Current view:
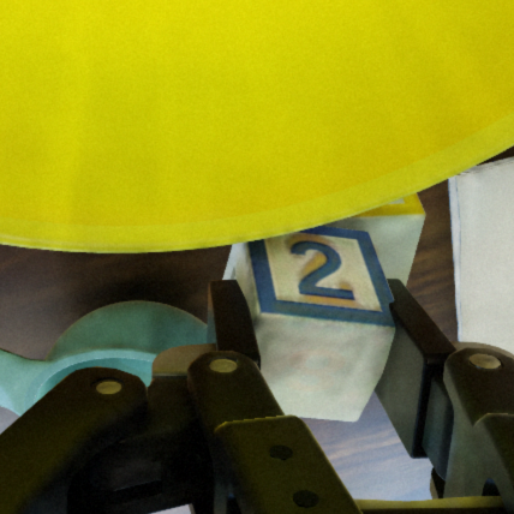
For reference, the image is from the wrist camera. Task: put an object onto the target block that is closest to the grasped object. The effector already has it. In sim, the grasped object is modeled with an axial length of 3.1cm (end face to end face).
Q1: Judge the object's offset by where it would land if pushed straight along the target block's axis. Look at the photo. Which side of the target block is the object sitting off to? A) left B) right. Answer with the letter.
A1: A
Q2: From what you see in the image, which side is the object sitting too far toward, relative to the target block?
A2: The left
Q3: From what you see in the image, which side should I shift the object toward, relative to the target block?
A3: The right
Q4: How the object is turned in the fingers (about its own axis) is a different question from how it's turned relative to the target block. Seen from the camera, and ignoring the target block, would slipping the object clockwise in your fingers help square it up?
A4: No
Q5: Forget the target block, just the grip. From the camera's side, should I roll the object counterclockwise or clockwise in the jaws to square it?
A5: counterclockwise
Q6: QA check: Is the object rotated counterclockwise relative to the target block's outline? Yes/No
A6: No
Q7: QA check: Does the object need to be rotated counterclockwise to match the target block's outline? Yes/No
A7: Yes
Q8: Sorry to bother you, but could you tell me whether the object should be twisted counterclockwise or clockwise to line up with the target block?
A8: Counterclockwise
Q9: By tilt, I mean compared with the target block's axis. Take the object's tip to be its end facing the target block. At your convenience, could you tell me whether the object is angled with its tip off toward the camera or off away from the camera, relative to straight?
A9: Away
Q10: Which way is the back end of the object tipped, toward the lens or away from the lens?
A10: Toward the lens
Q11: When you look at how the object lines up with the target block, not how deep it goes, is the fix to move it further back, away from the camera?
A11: Yes
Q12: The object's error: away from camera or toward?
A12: Toward the camera.
